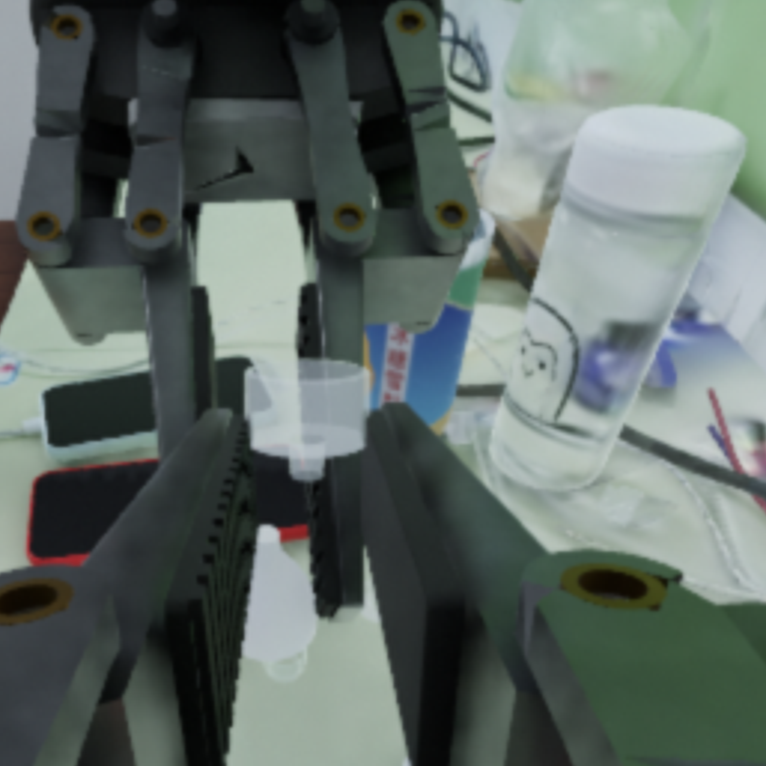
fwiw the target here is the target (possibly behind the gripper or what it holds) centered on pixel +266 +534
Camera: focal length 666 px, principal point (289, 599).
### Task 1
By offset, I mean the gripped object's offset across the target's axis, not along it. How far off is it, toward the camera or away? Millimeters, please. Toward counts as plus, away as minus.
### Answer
-1.3 mm
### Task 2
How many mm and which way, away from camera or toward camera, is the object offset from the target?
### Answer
1.3 mm away from the camera.
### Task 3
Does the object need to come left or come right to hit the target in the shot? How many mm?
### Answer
Left, 7.0 mm
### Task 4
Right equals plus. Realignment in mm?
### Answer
-7.0 mm
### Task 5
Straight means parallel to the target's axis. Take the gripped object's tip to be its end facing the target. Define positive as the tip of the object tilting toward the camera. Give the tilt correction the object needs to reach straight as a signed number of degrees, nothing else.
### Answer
-21
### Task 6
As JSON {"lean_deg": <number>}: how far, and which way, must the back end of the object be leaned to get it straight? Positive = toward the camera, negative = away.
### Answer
{"lean_deg": 21}
